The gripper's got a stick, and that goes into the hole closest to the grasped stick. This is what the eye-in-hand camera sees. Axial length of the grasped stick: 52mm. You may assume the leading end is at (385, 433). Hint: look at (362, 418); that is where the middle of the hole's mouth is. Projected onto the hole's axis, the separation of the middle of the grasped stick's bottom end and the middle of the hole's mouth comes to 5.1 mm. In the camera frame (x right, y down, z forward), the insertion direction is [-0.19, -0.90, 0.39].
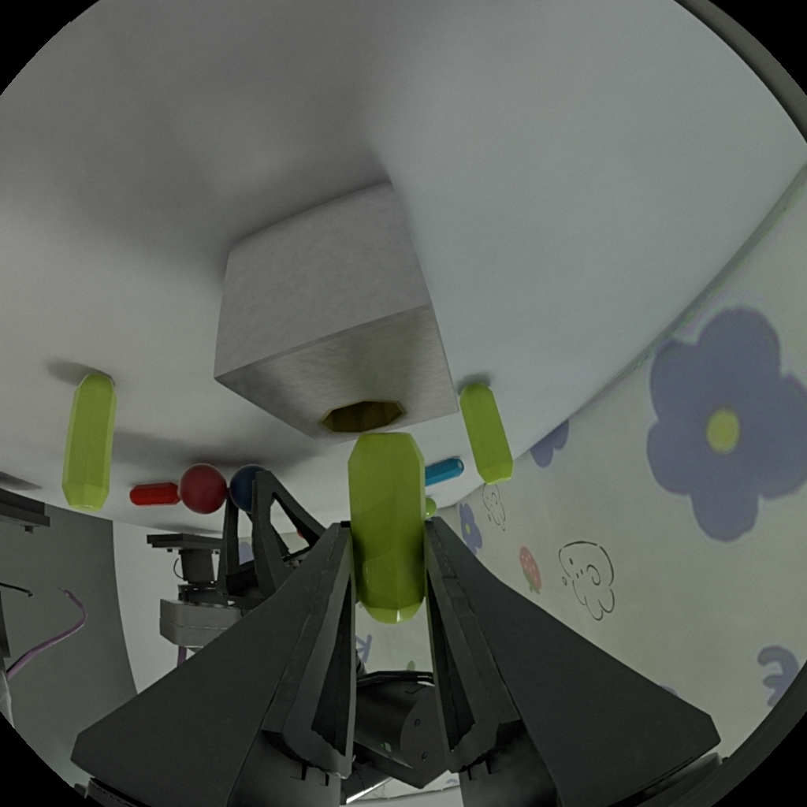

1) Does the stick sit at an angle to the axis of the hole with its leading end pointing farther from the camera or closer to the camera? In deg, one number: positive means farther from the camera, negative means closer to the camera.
-22

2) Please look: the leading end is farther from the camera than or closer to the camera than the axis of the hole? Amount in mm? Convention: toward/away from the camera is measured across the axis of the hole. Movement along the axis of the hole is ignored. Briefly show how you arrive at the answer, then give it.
Leading end at (385, 433), hole at (362, 418)
Gap along the axis ≈ 5.1 mm
Pushed straight in, it lands at (382, 415)
Its miss has a component of 0.4 px farther from the camera
Scale that way ≈ 1.41 px/mm
Offset = 0.4 / 1.41 = 0.3 mm
So: 0.3 mm farther

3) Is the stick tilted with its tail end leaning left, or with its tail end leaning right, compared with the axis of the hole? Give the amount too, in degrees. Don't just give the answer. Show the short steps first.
Leading end at (385, 433)
50 mm back along its center line: (392, 606)
If it were straight, that would be at (424, 629)
The difference has a component of 26.8 px left
At about 3.86 px/mm, that's 26.8 / 3.86 = 6.9 mm
Its tail end leans asin(6.9 / 50) = 8° that way, so its leading end points right
So: 8° left

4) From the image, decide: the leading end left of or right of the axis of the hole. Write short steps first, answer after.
Leading end at (385, 433), hole at (362, 418)
Gap along the axis ≈ 5.1 mm
Pushed straight in, it lands at (382, 415)
Its miss has a component of 20.0 px right
Scale that way ≈ 3.84 px/mm
Offset = 20.0 / 3.84 = 5.2 mm
So: right
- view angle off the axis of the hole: 68°
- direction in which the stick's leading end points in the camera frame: [-0.03, -1.00, 0.03]
